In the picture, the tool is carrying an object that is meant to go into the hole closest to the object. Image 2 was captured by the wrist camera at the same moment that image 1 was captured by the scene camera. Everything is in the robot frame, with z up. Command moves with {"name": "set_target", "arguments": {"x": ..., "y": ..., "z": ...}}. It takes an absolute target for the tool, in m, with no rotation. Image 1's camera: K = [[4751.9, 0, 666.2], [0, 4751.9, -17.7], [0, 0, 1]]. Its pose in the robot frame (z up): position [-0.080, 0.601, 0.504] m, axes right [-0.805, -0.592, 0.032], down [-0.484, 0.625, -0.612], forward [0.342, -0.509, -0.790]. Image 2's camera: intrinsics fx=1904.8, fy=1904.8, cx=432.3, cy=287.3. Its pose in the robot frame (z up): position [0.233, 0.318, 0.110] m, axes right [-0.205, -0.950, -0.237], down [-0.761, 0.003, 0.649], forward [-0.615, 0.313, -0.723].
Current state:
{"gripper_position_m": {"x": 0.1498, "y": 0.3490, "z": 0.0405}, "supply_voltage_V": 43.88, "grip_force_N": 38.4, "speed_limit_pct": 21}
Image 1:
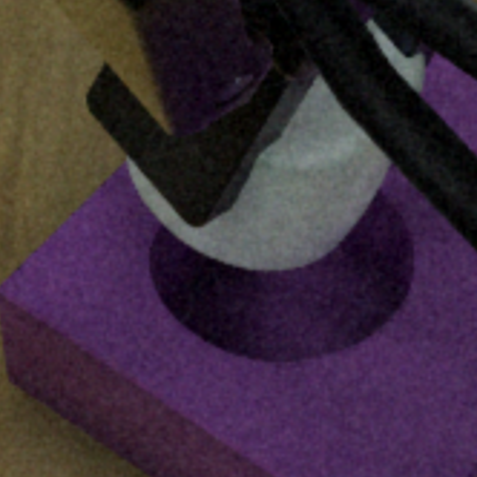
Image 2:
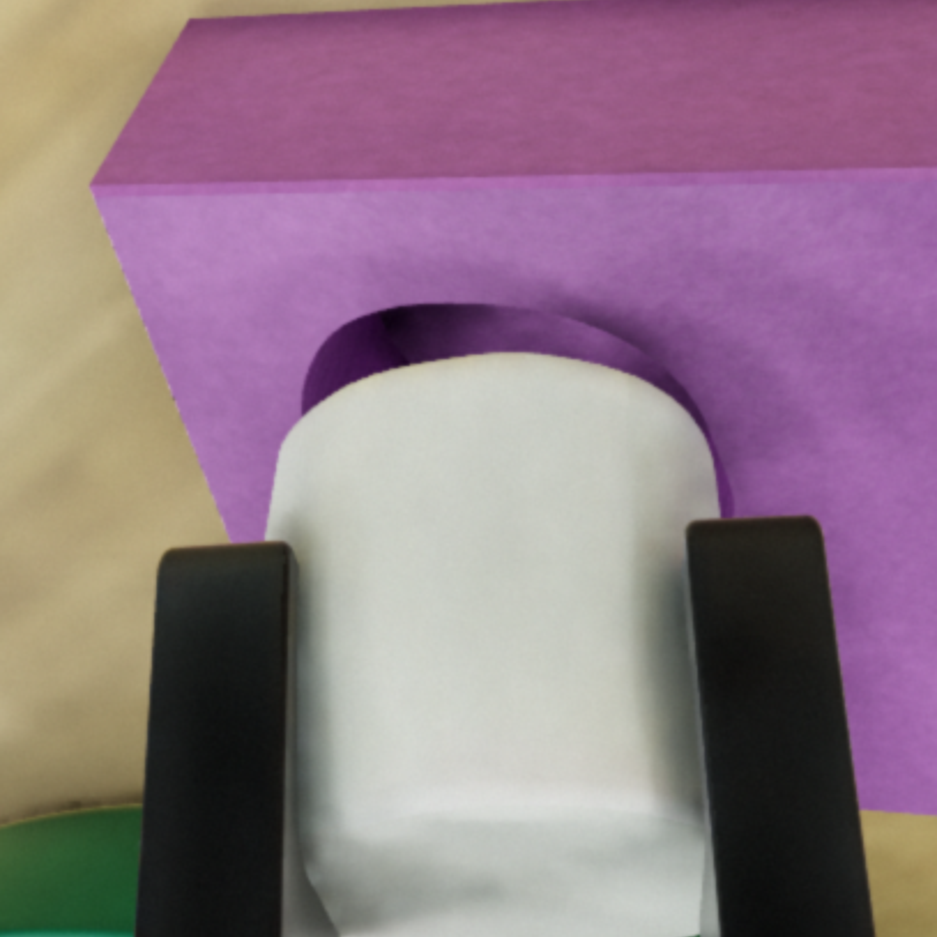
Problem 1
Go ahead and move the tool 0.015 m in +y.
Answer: {"name": "set_target", "arguments": {"x": 0.1498, "y": 0.3640, "z": 0.0405}}
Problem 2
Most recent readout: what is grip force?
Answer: 38.4 N
